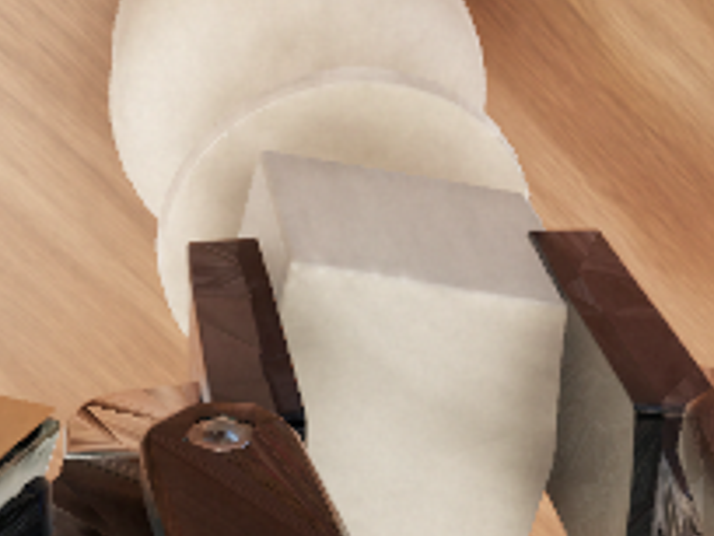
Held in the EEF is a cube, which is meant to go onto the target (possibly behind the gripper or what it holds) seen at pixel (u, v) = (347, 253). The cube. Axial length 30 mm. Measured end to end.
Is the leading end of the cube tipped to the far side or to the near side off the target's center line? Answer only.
Far side
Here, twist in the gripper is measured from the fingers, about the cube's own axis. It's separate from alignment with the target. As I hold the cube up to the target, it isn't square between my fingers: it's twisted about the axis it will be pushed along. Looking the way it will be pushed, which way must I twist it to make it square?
Counterclockwise
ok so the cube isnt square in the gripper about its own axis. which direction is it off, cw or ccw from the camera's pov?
cw
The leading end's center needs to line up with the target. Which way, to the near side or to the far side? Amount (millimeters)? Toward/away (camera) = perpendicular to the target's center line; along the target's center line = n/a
Near side, 2.0 mm
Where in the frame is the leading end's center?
[359, 292]
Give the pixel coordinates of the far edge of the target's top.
[394, 397]
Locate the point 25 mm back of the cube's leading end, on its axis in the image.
[395, 402]
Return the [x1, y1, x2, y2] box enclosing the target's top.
[160, 81, 534, 405]
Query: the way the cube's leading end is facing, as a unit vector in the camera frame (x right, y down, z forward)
[0.01, -0.37, 0.93]
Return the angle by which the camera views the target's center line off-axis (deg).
32°
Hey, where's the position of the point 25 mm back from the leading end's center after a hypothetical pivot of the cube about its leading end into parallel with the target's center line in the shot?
[405, 432]
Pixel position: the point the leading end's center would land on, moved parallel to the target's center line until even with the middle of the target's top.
[351, 268]
